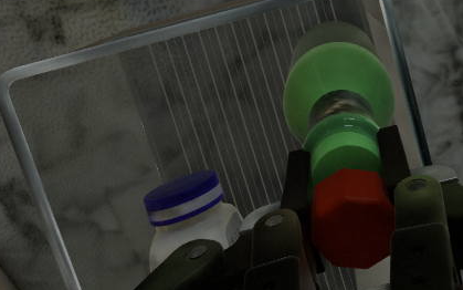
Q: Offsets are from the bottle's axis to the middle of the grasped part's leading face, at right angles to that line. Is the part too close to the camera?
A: No.
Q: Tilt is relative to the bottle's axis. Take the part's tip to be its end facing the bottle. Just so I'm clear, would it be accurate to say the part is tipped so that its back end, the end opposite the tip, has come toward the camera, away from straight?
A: No
